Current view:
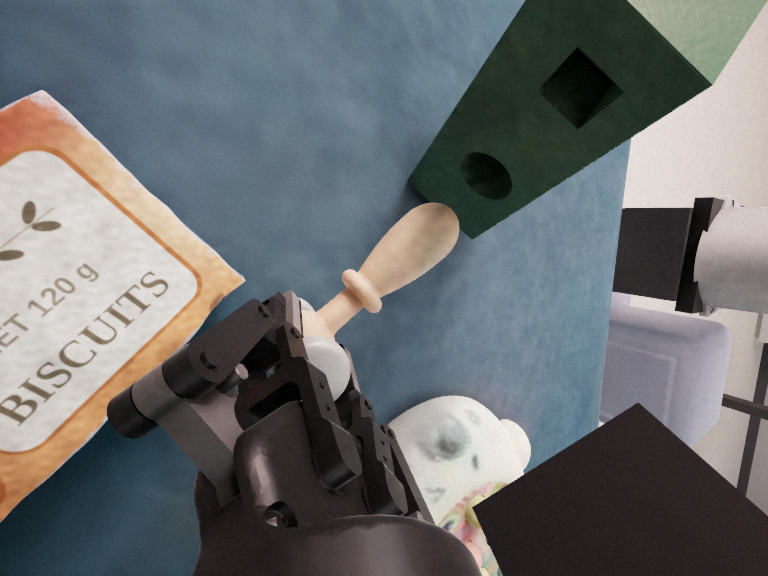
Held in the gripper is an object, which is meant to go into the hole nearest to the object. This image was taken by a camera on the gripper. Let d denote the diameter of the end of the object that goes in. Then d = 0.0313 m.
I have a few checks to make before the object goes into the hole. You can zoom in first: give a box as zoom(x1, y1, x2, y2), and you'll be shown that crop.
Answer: zoom(260, 70, 560, 370)
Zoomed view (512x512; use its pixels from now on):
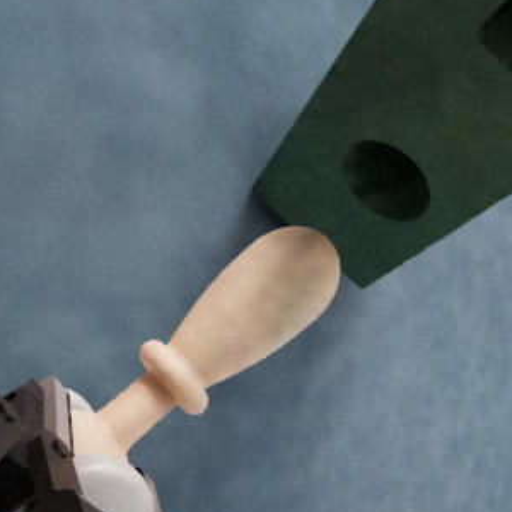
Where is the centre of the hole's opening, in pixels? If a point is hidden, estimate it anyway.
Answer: (384, 182)
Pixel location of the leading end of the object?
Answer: (327, 243)
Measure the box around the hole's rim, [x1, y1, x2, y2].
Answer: [342, 140, 430, 221]
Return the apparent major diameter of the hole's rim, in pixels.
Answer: 100 px
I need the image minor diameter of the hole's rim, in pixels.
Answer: 65 px
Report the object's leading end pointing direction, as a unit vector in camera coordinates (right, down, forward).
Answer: [0.75, -0.65, 0.13]
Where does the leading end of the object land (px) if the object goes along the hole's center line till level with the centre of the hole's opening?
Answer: (375, 186)
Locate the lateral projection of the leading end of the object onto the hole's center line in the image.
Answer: (336, 240)
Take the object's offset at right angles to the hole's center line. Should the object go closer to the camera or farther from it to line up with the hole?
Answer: Closer
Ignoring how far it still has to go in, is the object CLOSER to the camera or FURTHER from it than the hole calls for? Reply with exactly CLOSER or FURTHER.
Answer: FURTHER
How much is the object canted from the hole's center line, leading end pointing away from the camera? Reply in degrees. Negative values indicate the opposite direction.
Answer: -8.5
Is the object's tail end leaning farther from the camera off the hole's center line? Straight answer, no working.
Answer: yes
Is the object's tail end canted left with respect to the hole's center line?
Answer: yes
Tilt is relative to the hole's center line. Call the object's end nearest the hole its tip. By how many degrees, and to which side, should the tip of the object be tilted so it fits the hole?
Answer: 8.7° to the left
